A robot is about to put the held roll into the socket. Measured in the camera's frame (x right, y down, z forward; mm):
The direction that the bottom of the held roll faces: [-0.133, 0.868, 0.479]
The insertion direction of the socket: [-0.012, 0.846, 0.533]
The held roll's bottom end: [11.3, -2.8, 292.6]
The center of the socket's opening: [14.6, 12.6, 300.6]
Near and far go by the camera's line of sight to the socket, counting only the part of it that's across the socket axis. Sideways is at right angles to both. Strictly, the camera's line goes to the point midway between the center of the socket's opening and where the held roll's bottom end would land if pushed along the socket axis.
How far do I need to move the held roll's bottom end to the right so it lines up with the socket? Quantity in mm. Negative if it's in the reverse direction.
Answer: 3.6

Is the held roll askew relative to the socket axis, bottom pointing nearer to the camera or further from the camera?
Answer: Nearer

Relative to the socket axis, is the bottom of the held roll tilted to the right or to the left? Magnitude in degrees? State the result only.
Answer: 7 deg left

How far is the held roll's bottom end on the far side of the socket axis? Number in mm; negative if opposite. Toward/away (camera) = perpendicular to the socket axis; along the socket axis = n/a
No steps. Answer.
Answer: 1.2
